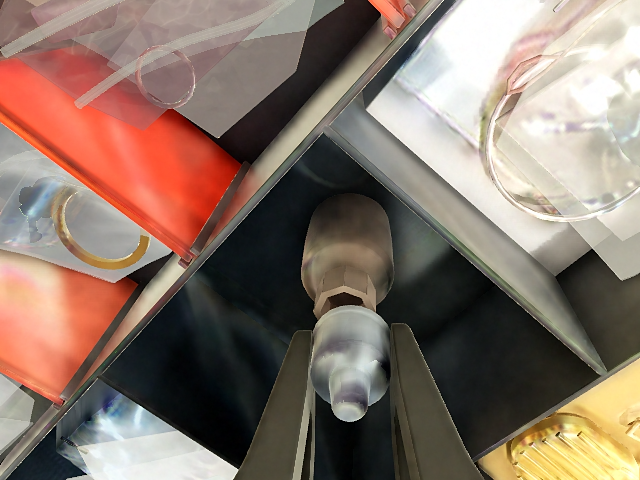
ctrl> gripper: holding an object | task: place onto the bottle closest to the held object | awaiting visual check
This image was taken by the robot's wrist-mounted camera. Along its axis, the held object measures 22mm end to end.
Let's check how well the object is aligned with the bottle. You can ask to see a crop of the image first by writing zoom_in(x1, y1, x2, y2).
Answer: zoom_in(230, 210, 490, 470)
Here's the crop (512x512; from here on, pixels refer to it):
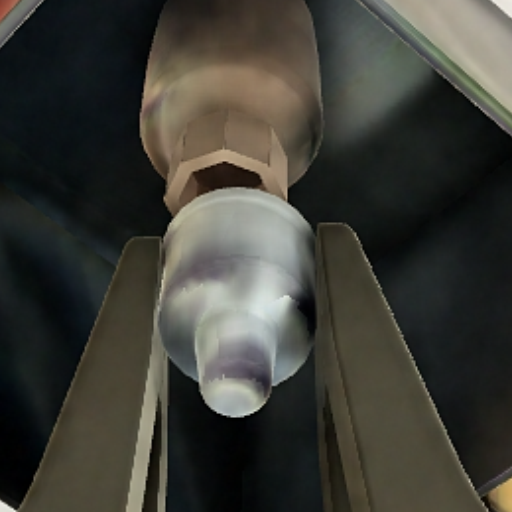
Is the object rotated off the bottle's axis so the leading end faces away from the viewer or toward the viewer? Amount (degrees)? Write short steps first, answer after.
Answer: If it were straight, the object would be seen about 38° from end-on
It's seen about 34° from end-on
Its back end leans 38 - 34 = 4° toward the viewer, so its leading end points away from the viewer
Answer: 4 degrees away
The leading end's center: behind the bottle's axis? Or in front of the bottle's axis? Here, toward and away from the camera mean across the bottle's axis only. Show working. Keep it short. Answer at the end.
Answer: Leading end at (241, 255), bottle at (225, 201)
Gap along the axis ≈ 1.2 mm
Pushed straight on, it lands at (241, 248)
Its miss has a component of 45.7 px away from the viewer
Scale that way ≈ 7.69 px/mm
Offset = 45.7 / 7.69 = 5.9 mm
Answer: behind
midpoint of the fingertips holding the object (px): (237, 260)
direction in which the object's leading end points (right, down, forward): [0.07, -0.40, 0.91]
